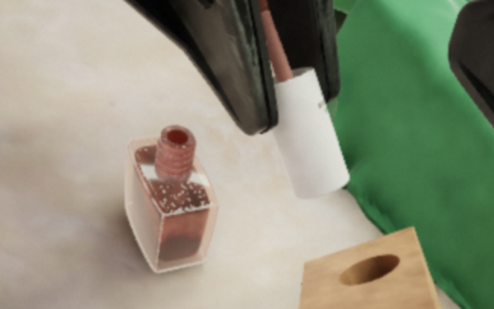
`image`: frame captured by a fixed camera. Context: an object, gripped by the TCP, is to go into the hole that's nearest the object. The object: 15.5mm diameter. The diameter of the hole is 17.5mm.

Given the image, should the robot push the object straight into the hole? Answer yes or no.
No. Swing the object's tail end 3° away from the camera, pivoting on its leading end. Shift the object 4.0 mm right and 3.3 mm toward the camera. Then push it straight in.
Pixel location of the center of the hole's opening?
[369, 269]
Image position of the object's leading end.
[322, 188]
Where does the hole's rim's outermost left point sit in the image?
[338, 281]
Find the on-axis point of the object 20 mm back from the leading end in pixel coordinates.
[298, 118]
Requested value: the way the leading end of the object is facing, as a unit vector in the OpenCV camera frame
[0.31, 0.90, 0.31]
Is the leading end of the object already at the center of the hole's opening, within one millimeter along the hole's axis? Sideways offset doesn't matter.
no
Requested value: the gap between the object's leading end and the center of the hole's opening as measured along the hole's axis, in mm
24.8
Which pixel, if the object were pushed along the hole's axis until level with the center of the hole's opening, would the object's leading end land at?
[353, 270]
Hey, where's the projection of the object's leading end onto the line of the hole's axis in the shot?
[338, 186]
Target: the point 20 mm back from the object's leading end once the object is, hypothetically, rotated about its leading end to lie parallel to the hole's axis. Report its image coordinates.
[296, 118]
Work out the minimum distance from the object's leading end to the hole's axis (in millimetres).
5.2
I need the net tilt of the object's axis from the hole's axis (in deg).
3
